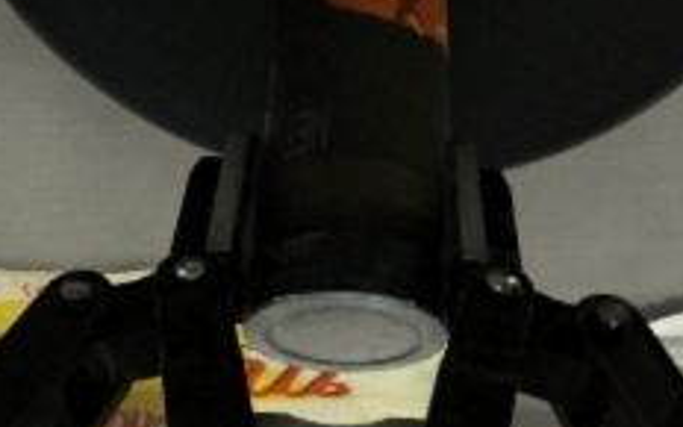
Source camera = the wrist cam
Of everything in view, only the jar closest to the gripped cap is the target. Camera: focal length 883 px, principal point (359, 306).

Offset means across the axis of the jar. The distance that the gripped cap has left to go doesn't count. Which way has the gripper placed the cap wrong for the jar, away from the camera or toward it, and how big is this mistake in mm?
Away from the camera, 2.2 mm.

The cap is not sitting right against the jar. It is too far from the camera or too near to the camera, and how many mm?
Too far from the camera, by 2.2 mm.

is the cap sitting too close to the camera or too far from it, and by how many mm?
too far from the camera, 2.2 mm

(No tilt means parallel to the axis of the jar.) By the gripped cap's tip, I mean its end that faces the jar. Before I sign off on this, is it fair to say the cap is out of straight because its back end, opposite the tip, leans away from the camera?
Yes

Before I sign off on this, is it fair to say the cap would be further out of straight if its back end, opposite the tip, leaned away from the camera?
Yes
